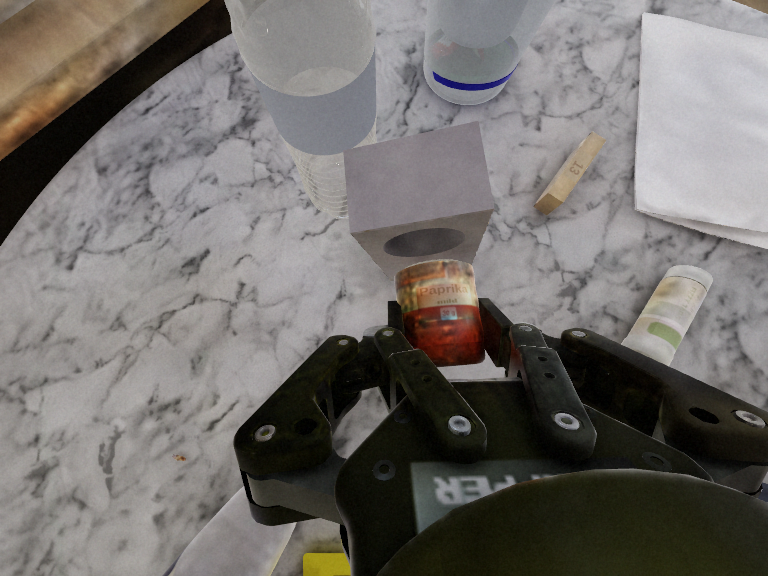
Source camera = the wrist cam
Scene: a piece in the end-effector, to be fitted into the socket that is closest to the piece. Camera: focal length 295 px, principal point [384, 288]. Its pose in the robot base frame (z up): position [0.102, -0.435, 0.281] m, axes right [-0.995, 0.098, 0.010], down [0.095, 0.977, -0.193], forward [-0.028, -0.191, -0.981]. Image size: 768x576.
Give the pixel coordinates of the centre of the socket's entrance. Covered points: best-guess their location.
[423, 244]

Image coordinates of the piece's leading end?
[432, 269]

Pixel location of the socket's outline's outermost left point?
[383, 250]

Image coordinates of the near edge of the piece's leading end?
[431, 257]

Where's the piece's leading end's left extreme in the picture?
[399, 273]

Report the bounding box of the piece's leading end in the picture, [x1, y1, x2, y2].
[399, 257, 466, 279]

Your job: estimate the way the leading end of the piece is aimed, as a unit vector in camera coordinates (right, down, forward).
[-0.08, -0.96, 0.26]

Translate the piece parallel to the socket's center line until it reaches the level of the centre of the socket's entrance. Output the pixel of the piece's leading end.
[429, 247]

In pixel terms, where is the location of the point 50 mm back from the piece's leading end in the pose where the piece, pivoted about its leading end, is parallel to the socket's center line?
[444, 357]

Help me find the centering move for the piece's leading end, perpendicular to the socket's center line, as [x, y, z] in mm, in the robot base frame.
[4.4, 0.0, 6.7]

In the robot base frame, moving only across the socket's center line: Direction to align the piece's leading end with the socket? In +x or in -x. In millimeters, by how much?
+x, 4.4 mm

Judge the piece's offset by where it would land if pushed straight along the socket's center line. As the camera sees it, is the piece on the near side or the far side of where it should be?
the far side

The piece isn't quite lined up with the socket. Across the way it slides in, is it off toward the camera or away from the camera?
away

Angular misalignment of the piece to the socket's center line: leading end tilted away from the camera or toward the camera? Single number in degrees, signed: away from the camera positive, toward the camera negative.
4

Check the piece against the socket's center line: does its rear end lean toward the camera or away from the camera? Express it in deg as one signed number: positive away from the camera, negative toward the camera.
-4

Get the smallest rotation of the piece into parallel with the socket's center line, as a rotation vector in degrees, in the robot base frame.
[-4, 0, 1]
